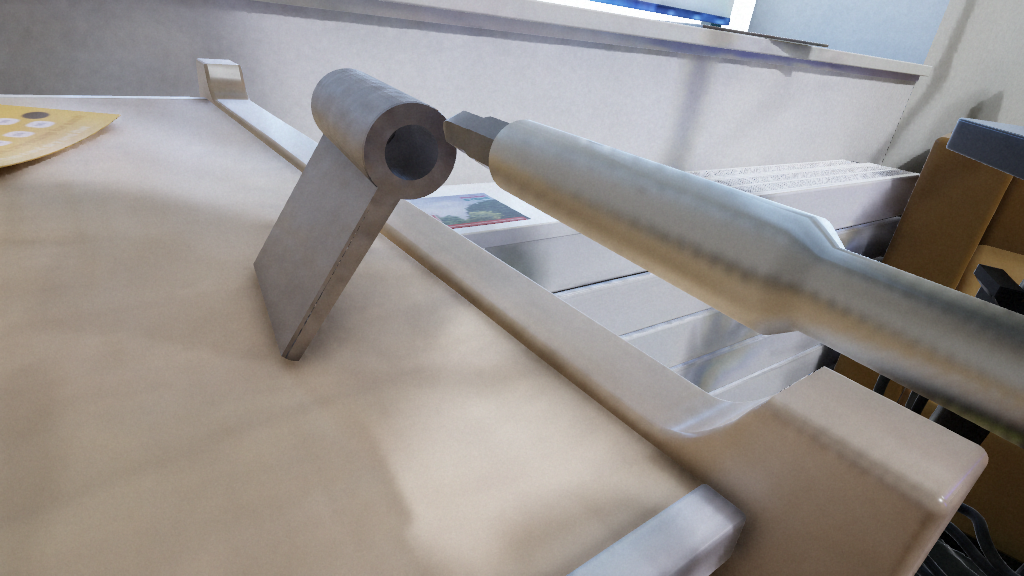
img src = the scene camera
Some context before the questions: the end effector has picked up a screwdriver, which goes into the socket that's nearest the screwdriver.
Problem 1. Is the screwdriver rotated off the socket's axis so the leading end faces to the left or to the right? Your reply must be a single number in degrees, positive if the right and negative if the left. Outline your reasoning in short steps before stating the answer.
Leading end at (448, 125)
50 mm back along its center line: (695, 235)
If it were straight, that would be at (685, 251)
The difference has a component of 8.3 px to the right
At about 9.45 px/mm, that's 8.3 / 9.45 = 0.9 mm
Its tail end leans asin(0.9 / 50) = 1° that way, so its leading end points to the left
=> -1

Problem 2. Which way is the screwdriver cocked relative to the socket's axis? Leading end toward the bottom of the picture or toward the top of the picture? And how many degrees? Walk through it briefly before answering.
Leading end at (448, 125)
50 mm back along its center line: (695, 235)
If it were straight, that would be at (685, 251)
The difference has a component of 14.4 px toward the top of the picture
At about 11.29 px/mm, that's 14.4 / 11.29 = 1.3 mm
Its tail end leans asin(1.3 / 50) = 1° that way, so its leading end points toward the bottom of the picture
=> 1° down

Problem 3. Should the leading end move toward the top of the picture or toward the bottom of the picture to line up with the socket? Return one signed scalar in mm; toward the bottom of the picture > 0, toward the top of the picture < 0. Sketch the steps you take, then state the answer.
Leading end at (448, 125), socket at (412, 153)
Gap along the axis ≈ 14.4 mm
Pushed straight in, it lands at (415, 107)
Its miss has a component of 45.0 px toward the top of the picture
Scale that way ≈ 5.85 px/mm
Offset = 45.0 / 5.85 = 7.7 mm
=> 7.7
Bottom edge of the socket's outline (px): (414, 180)
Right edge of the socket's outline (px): (438, 149)
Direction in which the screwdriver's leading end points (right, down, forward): [-0.49, -0.40, 0.77]
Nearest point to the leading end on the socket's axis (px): (443, 175)
